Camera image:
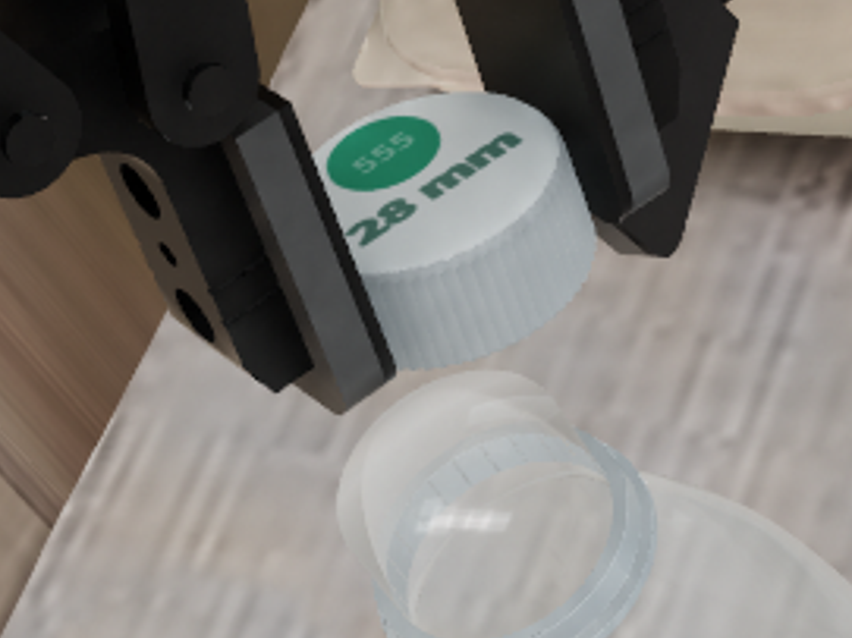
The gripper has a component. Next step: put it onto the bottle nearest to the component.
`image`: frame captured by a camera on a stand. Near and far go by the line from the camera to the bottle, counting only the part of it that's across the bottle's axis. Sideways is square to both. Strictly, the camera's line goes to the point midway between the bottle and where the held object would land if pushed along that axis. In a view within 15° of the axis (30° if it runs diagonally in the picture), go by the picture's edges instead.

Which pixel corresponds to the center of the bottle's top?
(450, 472)
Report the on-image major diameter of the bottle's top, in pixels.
253
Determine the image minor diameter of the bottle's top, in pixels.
183
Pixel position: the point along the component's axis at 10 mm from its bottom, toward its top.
(428, 200)
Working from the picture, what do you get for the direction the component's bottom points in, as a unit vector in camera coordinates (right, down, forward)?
[0.24, 0.73, 0.64]
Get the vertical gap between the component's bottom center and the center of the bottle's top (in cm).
0.57
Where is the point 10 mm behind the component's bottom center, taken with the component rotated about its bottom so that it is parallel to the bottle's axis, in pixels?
(415, 216)
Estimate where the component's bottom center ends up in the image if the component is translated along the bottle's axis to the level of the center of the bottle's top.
(477, 305)
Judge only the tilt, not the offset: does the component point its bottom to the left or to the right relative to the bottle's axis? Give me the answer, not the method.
left
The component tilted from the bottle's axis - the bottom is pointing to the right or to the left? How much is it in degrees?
12.0° left
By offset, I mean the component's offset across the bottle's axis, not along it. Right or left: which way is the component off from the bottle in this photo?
It's off to the right.
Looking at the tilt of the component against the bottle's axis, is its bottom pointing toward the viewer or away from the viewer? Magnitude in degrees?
6.3° toward
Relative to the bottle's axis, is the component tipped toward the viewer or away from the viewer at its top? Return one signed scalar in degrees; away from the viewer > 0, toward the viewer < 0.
+6.3
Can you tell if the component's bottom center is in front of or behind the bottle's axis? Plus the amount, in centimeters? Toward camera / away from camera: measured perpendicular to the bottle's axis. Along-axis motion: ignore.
1.76 cm behind
